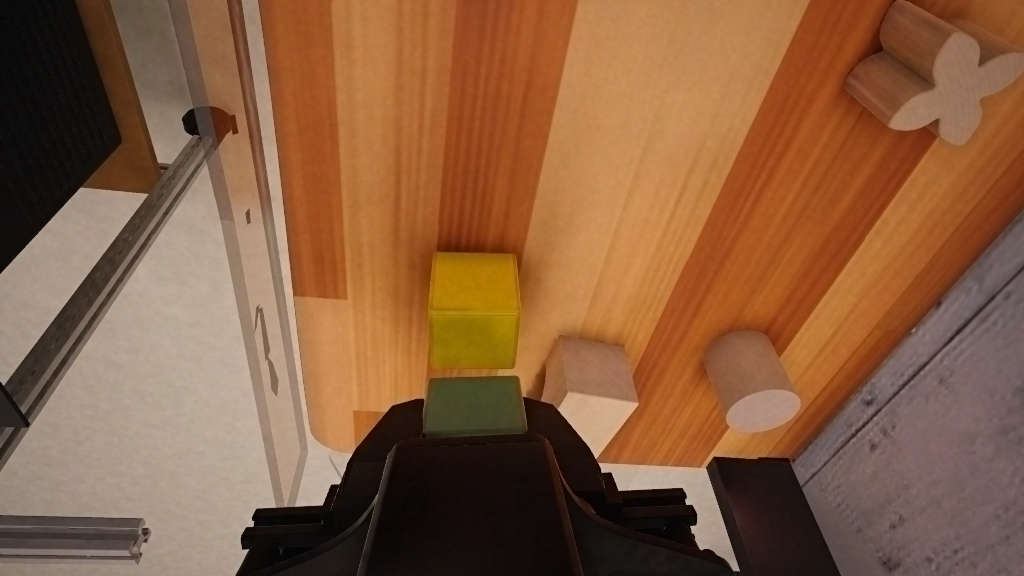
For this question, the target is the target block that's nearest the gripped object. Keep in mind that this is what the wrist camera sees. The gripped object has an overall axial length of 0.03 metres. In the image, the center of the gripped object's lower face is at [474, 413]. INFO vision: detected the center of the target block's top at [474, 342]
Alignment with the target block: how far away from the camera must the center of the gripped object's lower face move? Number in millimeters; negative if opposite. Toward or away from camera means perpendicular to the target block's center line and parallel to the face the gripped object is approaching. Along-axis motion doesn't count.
-12.7

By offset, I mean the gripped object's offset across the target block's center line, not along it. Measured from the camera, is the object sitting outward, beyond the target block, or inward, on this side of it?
Outward

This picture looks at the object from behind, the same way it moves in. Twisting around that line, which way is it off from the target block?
Counterclockwise.

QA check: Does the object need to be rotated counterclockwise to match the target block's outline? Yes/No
No

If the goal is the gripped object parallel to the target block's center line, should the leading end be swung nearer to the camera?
yes

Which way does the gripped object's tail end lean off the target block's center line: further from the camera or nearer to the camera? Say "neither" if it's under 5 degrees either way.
nearer
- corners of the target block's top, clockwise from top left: [427, 311], [521, 312], [515, 371], [430, 370]
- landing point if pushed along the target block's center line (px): [474, 368]
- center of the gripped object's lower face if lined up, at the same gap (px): [473, 388]
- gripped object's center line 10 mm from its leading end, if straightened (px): [474, 441]
